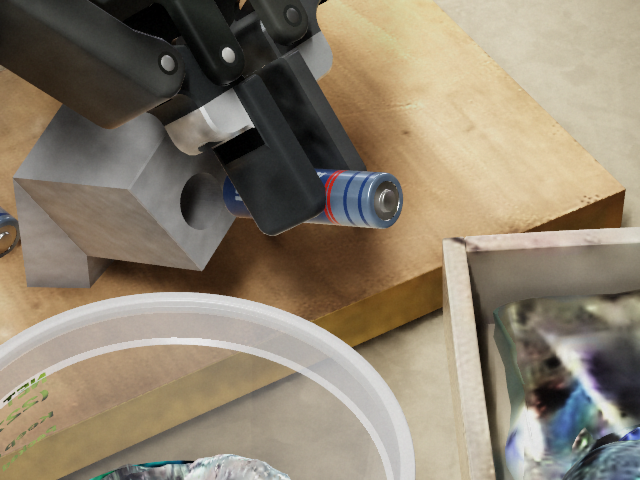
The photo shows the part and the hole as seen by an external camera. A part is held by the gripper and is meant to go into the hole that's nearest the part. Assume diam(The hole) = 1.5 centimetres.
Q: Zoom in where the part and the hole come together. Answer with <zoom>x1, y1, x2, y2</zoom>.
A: <zoom>120, 50, 400, 330</zoom>
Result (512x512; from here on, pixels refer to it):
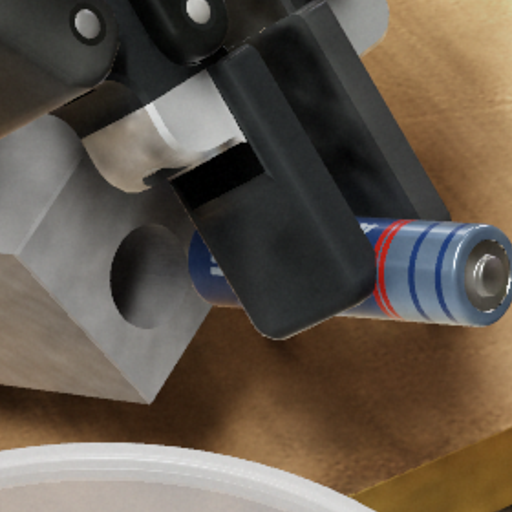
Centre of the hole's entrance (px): (149, 276)
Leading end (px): (219, 257)
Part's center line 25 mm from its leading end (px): (351, 266)
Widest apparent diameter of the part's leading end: 98 px
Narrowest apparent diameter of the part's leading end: 66 px
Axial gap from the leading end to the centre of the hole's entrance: 10.5 mm
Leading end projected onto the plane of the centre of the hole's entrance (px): (168, 252)
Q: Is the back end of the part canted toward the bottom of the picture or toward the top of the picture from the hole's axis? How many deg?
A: 1° up
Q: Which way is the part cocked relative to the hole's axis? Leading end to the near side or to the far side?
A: Near side
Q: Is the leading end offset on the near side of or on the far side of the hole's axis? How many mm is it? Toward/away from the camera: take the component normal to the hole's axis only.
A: 3.2 mm to the far side
